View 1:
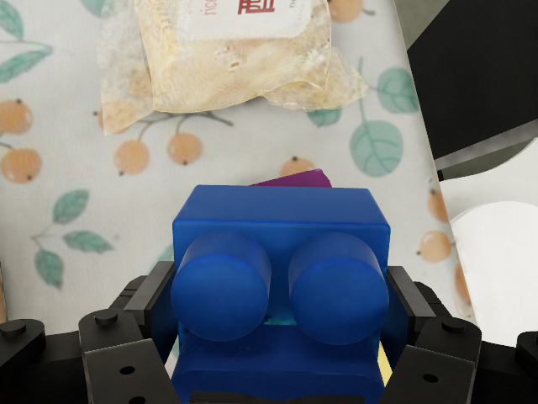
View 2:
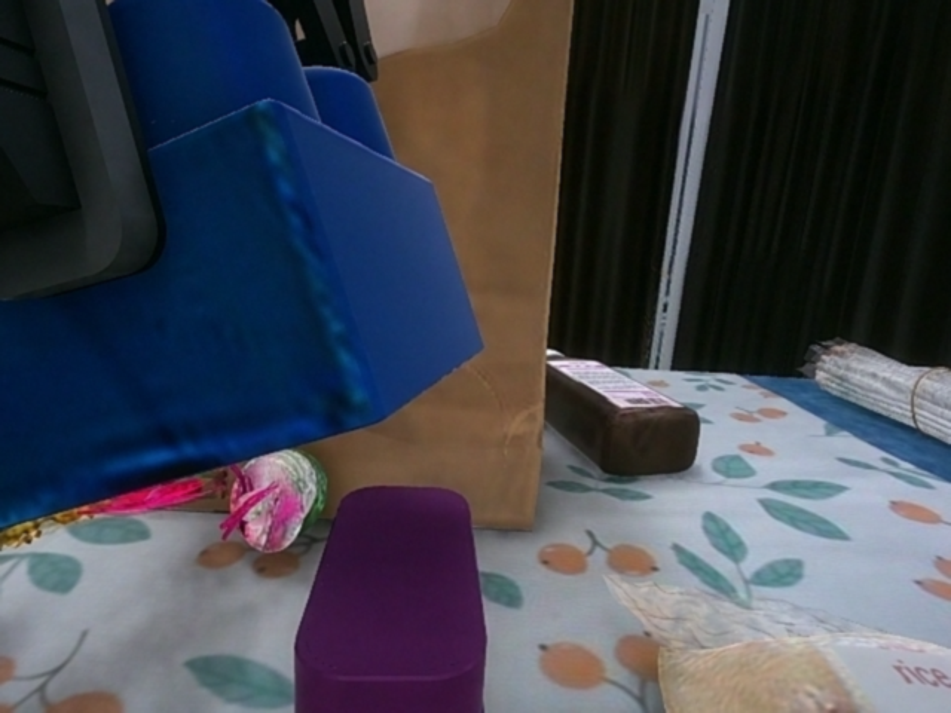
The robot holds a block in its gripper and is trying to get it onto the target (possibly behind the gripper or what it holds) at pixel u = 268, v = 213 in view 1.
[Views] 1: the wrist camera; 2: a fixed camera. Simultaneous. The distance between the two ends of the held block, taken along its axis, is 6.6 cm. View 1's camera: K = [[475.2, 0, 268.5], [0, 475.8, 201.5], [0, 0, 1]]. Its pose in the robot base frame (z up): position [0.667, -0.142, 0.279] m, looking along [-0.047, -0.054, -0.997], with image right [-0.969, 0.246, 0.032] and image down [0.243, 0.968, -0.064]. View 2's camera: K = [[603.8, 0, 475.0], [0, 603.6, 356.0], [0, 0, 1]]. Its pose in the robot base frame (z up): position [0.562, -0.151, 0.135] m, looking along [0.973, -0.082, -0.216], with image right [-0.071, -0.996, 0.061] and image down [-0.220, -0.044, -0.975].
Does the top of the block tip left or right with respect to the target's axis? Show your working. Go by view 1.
Leading end at [280, 266]
50 mm back along its center line: [278, 347]
If it were straight, that would be at [290, 279]
The difference has a component of 11.8 px left
At about 3.68 px/mm, that's 11.8 / 3.68 = 3.2 mm
Its top leans asin(3.2 / 50) = 4° that way, so its leading end points right
Final answer: left

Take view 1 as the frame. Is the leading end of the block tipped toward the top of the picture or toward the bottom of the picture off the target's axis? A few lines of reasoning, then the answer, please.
Leading end at [280, 266]
50 mm back along its center line: [278, 347]
If it were straight, that would be at [290, 279]
The difference has a component of 70.3 px toward the bottom of the picture
At about 3.74 px/mm, that's 70.3 / 3.74 = 18.8 mm
Its top leans asin(18.8 / 50) = 22° that way, so its leading end points toward the top of the picture
Final answer: up

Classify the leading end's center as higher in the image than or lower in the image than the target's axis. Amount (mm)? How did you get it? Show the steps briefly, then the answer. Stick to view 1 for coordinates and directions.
Leading end at [280, 266], target at [268, 213]
Gap along the axis ≈ 23.4 mm
Pushed straight on, it lands at [277, 262]
Its miss has a component of 49.0 px toward the bottom of the picture
Scale that way ≈ 2.37 px/mm
Offset = 49.0 / 2.37 = 20.7 mm
Final answer: 20.7 mm lower

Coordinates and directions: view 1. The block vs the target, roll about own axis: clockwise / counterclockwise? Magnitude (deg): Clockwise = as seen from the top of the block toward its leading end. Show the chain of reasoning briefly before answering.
Across its leading end, its midline runs from [197, 264] to [364, 268]
Matched to the target, that would run from [200, 283] to [362, 248]
So it's rolled about 15° clockwise
Final answer: 15 degrees clockwise
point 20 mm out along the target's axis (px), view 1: [269, 211]
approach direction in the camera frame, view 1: [-0.03, 0.06, 1.00]
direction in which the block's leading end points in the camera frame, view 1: [0.03, -0.32, 0.95]
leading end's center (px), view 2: [279, 423]
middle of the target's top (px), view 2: [400, 555]
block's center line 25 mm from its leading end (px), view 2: [230, 281]
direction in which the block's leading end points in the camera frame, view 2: [0.30, 0.95, 0.08]
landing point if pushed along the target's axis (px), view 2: [280, 549]
